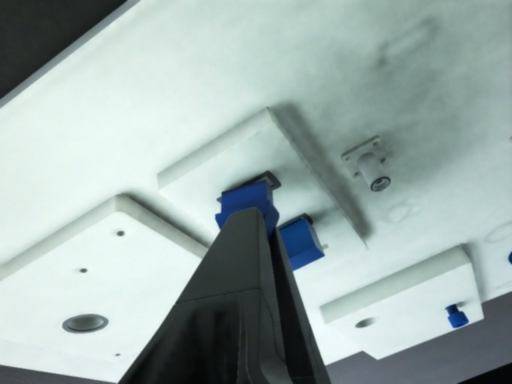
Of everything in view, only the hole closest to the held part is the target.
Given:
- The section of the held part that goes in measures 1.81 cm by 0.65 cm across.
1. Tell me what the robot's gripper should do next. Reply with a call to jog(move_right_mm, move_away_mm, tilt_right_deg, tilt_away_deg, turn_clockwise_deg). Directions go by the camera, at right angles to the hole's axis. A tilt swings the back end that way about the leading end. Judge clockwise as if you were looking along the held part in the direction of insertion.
jog(0.9, 5.5, 12, -3, -6)

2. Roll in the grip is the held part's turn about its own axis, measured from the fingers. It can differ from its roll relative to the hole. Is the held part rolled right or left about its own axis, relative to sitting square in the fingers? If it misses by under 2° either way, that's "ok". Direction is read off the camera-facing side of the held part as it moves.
right

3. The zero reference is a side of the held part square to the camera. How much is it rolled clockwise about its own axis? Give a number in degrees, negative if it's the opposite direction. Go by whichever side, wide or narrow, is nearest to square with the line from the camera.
-24
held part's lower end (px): [246, 190]
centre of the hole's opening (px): [249, 192]
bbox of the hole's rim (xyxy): [224, 175, 275, 207]
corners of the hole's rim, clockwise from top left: [224, 199], [266, 175], [275, 185], [234, 207]
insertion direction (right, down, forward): [-0.22, -0.74, 0.63]
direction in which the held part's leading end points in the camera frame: [-0.03, -0.81, 0.58]
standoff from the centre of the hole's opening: 3.2 mm
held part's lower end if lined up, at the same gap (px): [251, 198]
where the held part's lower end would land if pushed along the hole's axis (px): [245, 184]
